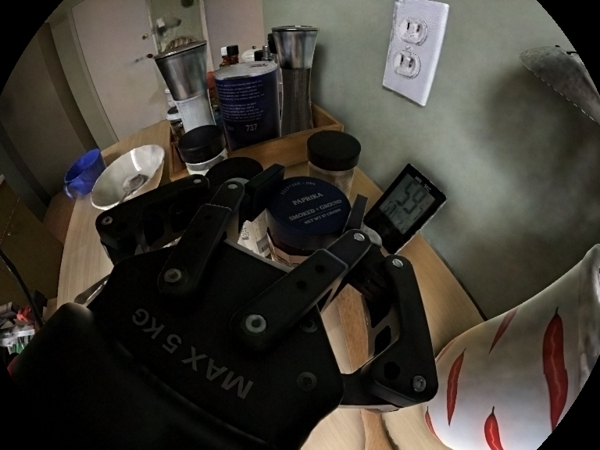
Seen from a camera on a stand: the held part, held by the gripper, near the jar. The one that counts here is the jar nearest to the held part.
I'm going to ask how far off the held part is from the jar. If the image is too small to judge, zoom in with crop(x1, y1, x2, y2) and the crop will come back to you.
crop(210, 150, 360, 300)
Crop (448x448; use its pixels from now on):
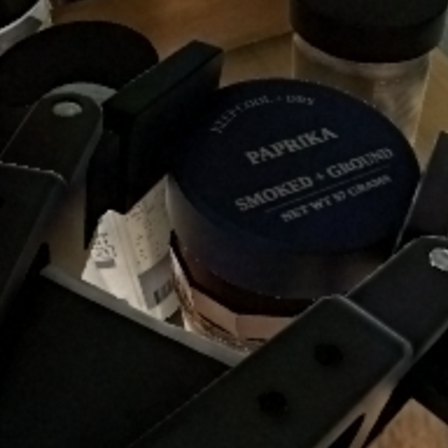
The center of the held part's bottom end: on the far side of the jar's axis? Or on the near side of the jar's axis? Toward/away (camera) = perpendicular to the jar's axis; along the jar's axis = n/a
Far side
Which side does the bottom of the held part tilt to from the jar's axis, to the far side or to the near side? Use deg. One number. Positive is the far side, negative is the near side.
-5
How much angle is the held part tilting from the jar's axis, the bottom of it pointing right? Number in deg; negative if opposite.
-8
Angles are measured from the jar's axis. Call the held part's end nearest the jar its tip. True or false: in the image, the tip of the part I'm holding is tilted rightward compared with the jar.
False
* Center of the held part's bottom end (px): (288, 199)
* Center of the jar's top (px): (273, 227)
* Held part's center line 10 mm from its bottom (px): (295, 165)
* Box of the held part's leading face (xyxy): [166, 120, 405, 300]
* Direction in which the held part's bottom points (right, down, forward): [-0.13, 0.65, 0.75]
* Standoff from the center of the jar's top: 5.8 mm
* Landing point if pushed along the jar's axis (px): (287, 216)
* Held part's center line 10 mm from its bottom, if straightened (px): (289, 167)
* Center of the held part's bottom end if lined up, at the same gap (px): (273, 210)
